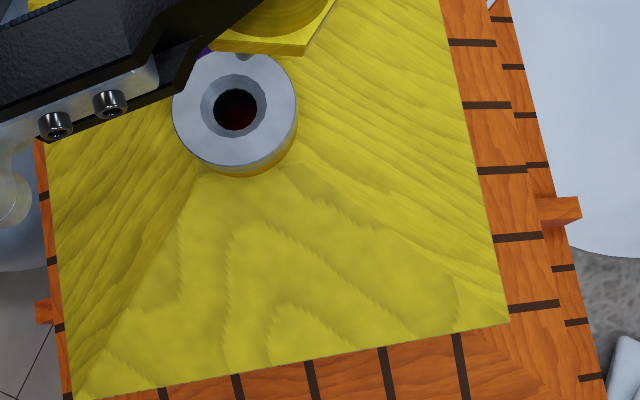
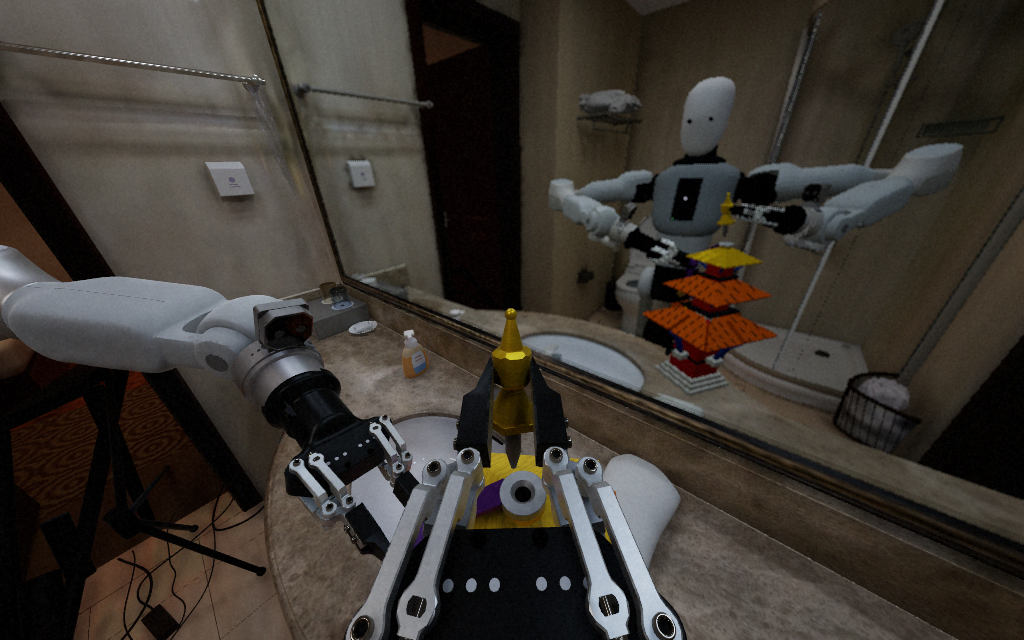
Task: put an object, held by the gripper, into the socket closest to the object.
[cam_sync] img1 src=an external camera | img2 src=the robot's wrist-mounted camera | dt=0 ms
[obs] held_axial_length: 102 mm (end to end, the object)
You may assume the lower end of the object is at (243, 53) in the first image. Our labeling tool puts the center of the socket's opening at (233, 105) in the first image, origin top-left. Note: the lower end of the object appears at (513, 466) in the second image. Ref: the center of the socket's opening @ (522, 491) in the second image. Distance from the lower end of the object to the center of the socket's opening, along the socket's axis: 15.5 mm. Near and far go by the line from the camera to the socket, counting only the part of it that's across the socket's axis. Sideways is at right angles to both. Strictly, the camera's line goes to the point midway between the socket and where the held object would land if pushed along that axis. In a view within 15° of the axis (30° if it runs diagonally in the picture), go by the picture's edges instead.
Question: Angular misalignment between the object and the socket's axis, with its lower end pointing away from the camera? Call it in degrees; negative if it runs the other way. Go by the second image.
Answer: -13.3
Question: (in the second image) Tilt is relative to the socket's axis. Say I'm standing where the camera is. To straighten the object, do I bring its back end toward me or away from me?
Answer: Toward
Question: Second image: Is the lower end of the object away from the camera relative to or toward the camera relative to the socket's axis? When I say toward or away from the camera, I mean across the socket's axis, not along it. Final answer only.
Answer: Away
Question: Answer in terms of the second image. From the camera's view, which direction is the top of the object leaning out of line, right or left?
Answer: Right
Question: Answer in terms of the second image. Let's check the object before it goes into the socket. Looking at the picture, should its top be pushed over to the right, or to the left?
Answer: Left
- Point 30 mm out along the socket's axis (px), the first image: (211, 59)
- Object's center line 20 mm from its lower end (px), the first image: (251, 13)
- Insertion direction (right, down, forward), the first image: [0.07, 0.23, 0.97]
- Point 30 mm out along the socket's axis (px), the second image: (521, 459)
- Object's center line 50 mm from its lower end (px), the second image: (512, 394)
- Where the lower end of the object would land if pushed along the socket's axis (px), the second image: (514, 482)
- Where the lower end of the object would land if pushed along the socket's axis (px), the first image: (252, 77)
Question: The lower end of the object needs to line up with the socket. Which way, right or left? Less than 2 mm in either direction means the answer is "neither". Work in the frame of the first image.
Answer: Left
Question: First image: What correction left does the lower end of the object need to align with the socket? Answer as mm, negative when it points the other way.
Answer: 7
